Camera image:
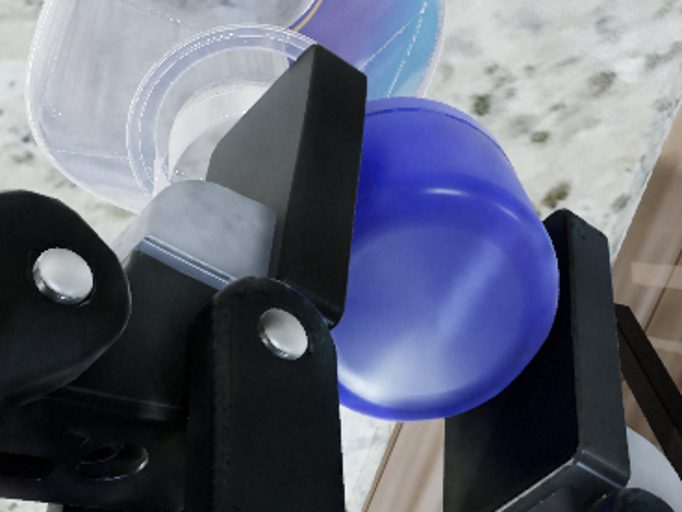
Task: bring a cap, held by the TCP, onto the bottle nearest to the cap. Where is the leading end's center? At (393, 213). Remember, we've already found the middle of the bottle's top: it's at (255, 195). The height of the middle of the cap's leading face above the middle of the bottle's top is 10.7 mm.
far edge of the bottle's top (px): (276, 281)
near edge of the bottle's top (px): (233, 105)
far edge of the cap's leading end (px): (414, 319)
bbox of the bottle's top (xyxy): [153, 103, 354, 283]
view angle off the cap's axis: 28°
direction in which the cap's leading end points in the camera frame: [-0.21, -0.35, 0.91]
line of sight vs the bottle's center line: 26°
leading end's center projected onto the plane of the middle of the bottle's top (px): (381, 176)
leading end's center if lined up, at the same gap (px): (259, 234)
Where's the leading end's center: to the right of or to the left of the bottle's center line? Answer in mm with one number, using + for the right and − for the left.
16
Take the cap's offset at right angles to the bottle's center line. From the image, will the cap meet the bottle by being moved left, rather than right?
Yes
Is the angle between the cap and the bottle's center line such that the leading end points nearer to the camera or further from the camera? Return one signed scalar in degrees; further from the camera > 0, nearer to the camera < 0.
0
